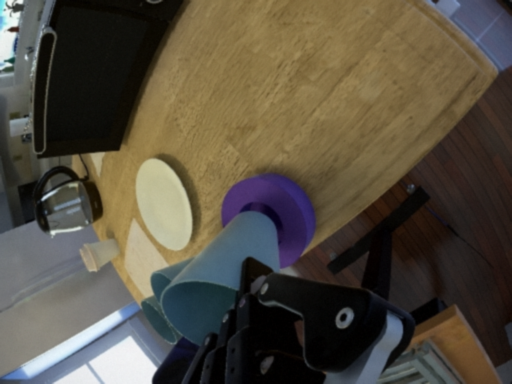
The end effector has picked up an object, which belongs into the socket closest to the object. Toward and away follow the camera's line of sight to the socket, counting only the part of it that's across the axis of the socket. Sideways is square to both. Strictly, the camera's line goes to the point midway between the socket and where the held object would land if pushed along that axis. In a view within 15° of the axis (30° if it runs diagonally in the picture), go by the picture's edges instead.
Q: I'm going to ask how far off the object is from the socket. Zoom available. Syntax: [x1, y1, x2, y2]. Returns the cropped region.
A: [90, 134, 340, 384]
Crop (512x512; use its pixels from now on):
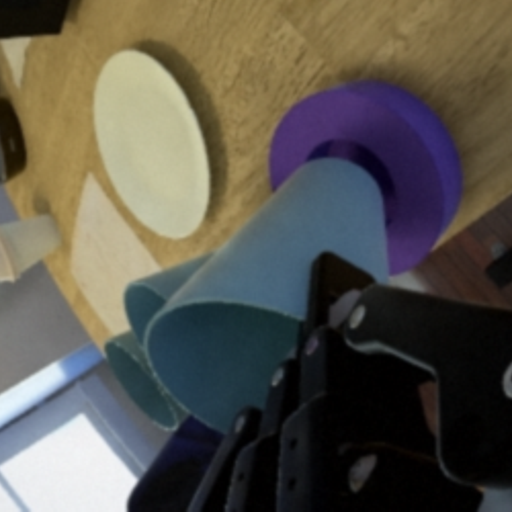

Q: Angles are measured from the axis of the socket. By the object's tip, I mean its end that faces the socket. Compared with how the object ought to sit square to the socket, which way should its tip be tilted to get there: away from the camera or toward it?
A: Toward it

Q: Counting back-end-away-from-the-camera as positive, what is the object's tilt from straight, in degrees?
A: -12.6 degrees

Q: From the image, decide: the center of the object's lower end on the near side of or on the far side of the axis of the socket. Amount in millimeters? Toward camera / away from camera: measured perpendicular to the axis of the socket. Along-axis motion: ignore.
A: 0.3 mm to the near side

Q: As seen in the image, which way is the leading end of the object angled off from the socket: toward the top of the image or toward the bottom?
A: top

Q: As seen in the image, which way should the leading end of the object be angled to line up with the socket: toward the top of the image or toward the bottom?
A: bottom
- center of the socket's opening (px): (347, 191)
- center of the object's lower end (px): (334, 199)
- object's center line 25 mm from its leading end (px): (325, 225)
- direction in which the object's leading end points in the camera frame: [0.17, -0.36, 0.91]
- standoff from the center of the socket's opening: 13.5 mm
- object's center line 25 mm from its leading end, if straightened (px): (307, 218)
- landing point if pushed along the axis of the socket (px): (347, 190)
